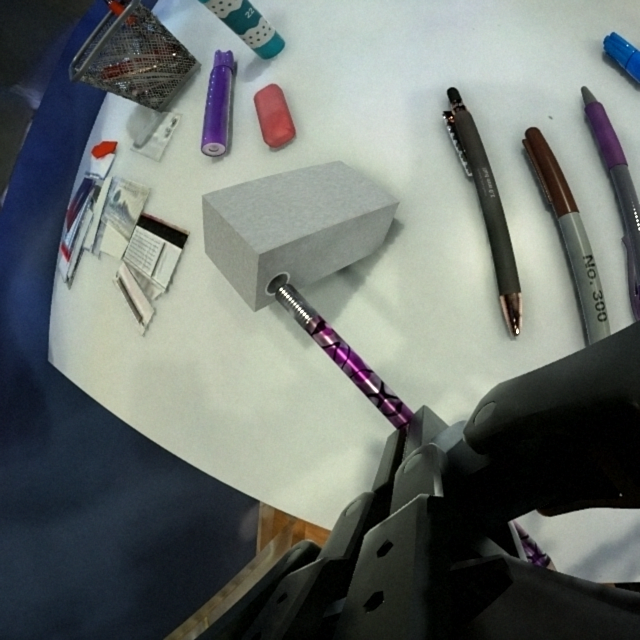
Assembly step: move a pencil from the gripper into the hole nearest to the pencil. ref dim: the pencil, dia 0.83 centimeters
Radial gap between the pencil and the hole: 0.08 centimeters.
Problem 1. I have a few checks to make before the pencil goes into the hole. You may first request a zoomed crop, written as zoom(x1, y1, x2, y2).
zoom(250, 260, 350, 360)
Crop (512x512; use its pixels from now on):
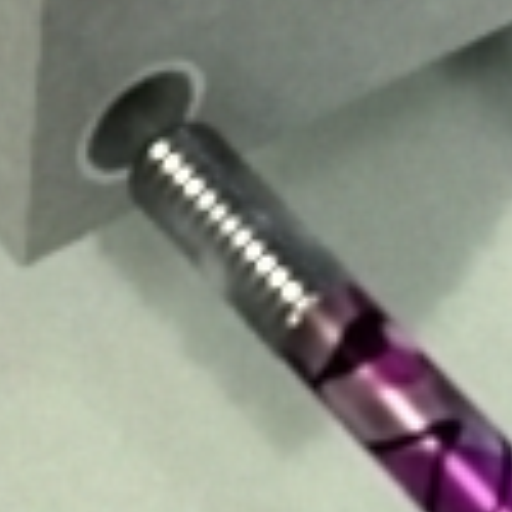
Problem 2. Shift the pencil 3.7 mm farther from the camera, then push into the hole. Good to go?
No. That move goes the wrong way. Move the pencil 3.7 mm closer to the camera. Then push it straight in.
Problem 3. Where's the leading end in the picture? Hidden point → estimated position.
(165, 156)
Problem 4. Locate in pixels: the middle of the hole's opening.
(141, 122)
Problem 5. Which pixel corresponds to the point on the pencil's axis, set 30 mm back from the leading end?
(425, 435)
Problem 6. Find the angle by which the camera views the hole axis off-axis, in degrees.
60°
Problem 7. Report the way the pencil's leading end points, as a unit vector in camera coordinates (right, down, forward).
[-0.64, -0.68, 0.35]
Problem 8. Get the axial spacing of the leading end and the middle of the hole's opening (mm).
1.5 mm
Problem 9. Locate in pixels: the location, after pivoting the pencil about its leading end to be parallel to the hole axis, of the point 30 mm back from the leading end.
(427, 434)
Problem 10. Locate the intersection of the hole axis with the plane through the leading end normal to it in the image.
(153, 134)
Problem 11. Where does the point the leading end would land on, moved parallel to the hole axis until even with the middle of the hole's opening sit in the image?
(153, 143)
